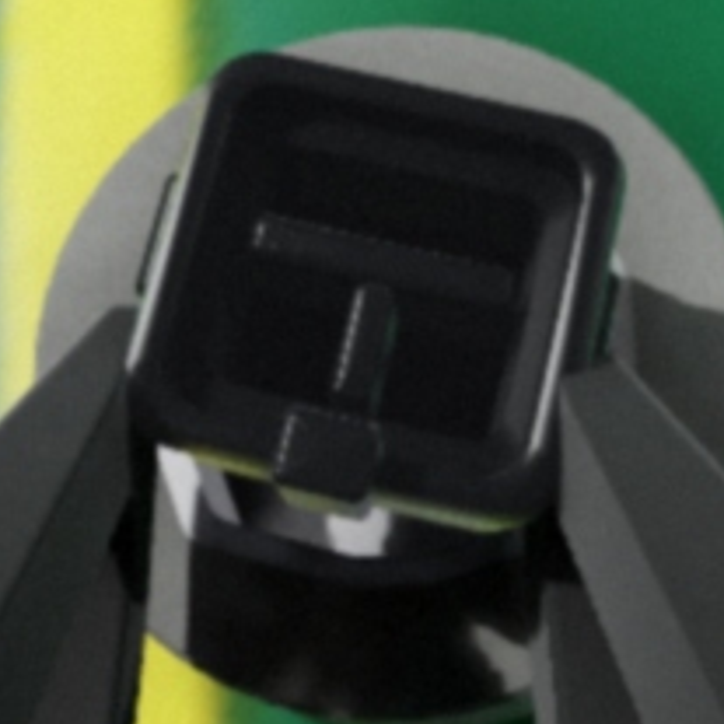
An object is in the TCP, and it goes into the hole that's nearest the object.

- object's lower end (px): (380,345)
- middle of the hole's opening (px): (387,350)
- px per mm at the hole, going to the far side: 11.4
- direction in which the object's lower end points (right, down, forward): [0.02, 0.39, 0.92]
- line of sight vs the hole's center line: 17.5°
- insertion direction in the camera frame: [0.11, 0.47, 0.87]
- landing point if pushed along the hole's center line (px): (385,358)
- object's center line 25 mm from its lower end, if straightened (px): (341,237)

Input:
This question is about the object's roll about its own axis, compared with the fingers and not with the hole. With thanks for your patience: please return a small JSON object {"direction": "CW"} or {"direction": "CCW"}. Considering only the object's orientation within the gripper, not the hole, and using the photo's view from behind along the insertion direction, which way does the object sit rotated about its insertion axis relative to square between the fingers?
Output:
{"direction": "CW"}

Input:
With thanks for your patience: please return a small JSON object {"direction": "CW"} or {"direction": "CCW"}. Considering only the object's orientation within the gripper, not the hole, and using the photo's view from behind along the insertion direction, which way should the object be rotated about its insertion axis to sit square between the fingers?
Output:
{"direction": "CCW"}

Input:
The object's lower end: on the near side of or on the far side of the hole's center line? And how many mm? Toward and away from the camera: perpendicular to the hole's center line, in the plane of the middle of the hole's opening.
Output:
near side, 0.6 mm

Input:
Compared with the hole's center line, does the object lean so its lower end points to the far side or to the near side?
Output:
far side

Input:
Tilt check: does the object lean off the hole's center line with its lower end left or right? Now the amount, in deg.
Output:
left, 3.3°

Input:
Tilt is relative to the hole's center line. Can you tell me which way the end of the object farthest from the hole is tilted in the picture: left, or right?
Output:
Right
